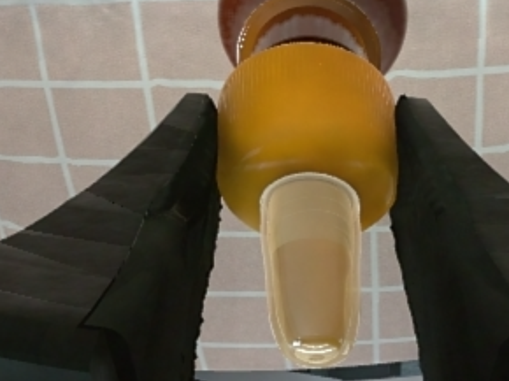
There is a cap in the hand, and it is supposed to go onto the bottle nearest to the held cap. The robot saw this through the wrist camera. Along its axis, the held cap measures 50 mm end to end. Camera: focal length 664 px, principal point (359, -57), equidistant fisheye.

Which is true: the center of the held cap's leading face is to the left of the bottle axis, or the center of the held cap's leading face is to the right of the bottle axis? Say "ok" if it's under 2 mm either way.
ok

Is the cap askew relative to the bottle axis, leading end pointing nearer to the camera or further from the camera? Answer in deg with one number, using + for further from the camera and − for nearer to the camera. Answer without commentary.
-16

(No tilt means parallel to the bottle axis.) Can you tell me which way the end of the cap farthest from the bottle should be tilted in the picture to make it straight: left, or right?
Left

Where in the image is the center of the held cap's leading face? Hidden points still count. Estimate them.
(306, 111)

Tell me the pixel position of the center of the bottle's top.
(308, 95)

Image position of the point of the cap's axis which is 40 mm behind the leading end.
(308, 300)

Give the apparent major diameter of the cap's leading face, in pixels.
176 px

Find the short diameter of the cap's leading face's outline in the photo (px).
129 px

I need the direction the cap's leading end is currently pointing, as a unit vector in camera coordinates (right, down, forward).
[-0.06, -0.47, 0.88]

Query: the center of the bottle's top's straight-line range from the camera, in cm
12.8 cm

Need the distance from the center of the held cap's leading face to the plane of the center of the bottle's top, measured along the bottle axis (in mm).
6.3 mm

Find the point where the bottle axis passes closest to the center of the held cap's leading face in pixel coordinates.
(308, 110)
